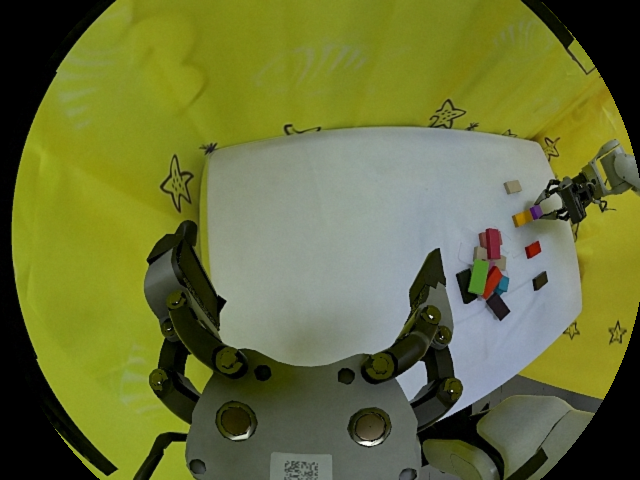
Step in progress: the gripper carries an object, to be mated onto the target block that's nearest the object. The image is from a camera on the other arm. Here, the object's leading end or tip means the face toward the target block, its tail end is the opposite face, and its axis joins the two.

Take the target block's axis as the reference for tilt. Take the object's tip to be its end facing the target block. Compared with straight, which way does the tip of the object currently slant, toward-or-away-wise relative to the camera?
Toward the camera

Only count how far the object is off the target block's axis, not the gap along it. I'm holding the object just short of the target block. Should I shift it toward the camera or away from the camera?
I should shift it toward the camera.

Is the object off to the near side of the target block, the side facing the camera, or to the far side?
far
